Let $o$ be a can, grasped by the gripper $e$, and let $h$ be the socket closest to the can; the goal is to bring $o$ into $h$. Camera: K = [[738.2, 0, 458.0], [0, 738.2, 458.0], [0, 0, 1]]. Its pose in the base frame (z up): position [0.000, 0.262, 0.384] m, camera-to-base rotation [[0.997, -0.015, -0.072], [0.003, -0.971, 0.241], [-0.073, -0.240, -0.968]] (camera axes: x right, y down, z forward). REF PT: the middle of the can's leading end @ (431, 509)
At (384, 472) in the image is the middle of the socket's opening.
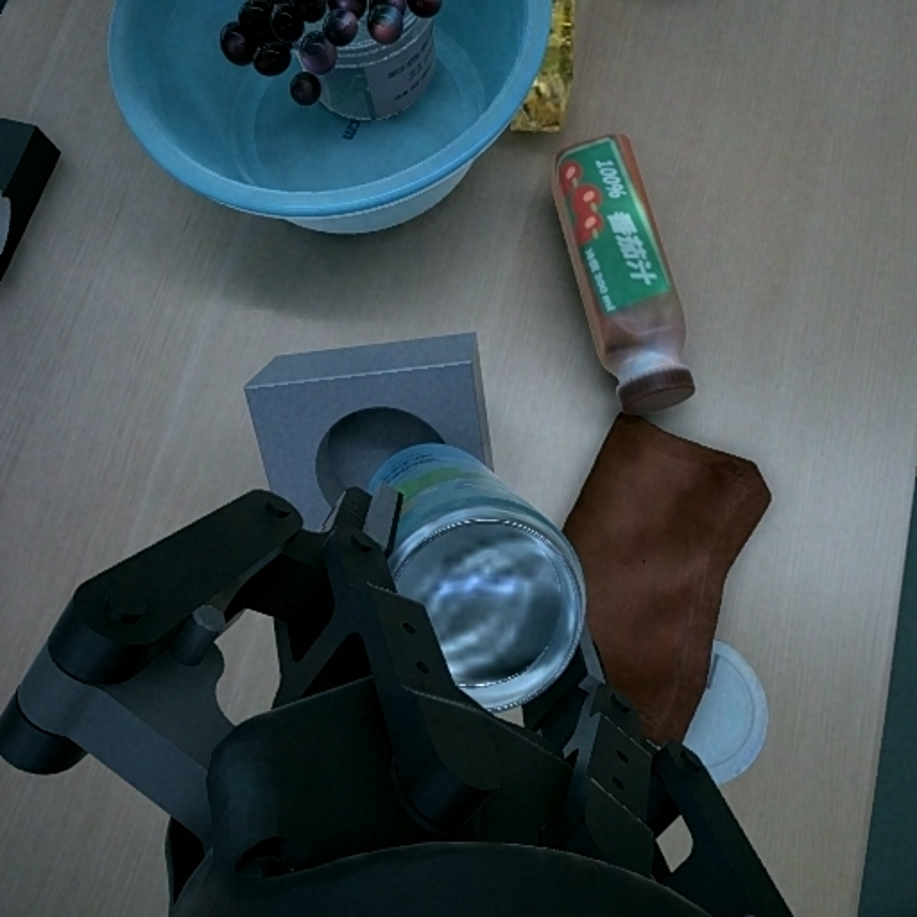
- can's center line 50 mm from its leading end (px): (446, 541)
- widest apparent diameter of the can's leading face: 133 px
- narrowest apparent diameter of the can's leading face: 129 px
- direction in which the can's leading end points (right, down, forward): [-0.13, -0.13, 0.98]
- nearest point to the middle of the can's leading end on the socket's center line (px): (377, 491)
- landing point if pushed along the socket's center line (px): (435, 489)
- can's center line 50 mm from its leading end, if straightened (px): (416, 581)

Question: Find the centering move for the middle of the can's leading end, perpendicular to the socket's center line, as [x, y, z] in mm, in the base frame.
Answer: [-20.1, 6.1, 4.6]

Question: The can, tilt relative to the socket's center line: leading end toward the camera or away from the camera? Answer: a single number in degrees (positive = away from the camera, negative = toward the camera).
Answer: 18.1

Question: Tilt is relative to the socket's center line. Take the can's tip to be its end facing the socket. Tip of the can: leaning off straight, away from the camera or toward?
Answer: Away

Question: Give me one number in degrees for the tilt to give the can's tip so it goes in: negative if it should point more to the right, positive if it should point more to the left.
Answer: -6.4°

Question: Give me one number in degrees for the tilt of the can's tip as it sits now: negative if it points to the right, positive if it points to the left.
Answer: +6.4°

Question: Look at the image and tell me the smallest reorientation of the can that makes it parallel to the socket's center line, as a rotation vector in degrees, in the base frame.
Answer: [15, -9, -7]

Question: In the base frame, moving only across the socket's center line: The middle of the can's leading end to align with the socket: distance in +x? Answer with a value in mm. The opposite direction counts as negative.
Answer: -20.1

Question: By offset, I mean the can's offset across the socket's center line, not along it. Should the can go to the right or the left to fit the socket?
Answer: It should go to the left.

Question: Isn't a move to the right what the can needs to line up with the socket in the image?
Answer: No

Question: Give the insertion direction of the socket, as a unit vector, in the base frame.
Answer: [0.00, 0.61, -0.80]
